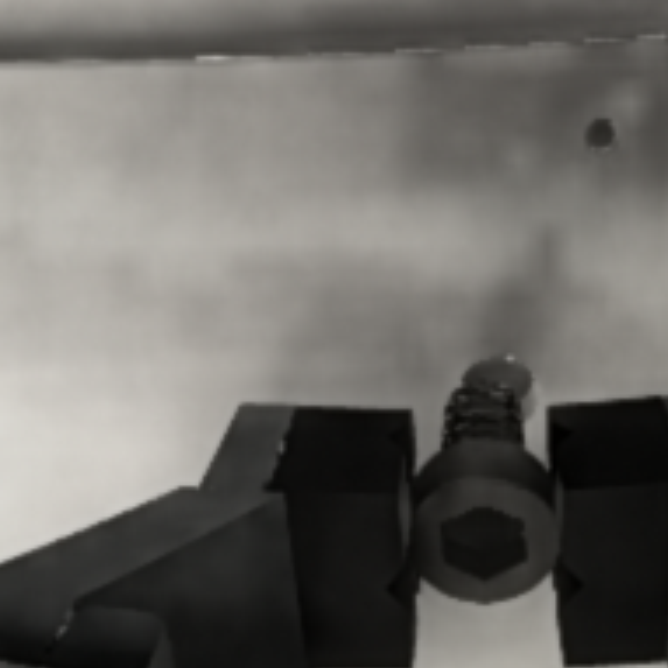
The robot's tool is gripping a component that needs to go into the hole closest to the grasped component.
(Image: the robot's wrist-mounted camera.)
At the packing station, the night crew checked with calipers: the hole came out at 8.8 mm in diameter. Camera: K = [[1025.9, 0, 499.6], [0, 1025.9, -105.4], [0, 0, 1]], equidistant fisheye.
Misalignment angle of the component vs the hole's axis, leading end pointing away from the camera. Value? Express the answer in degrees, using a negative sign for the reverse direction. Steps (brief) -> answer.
If it were straight, the component would be seen about 18° from end-on
It's seen about 23° from end-on
Its rear end leans 23 - 18 = 5° farther from the camera, so its leading end points closer to the camera
=> -5
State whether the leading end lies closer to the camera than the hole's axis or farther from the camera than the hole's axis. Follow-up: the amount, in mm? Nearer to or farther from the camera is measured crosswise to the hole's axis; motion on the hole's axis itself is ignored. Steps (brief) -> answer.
Leading end at [483, 412], hole at [498, 395]
Gap along the axis ≈ 6.4 mm
Pushed straight in, it lands at [483, 394]
Its miss has a component of 0.8 px closer to the camera
Scale that way ≈ 8.23 px/mm
Offset = 0.8 / 8.23 = 0.1 mm
=> closer, 0.1 mm
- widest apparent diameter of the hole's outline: 80 px
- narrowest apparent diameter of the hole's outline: 73 px
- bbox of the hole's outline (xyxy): [458, 358, 537, 431]
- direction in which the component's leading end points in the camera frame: [-0.02, 0.10, 1.00]
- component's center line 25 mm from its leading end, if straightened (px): [481, 502]
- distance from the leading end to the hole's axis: 1.7 mm
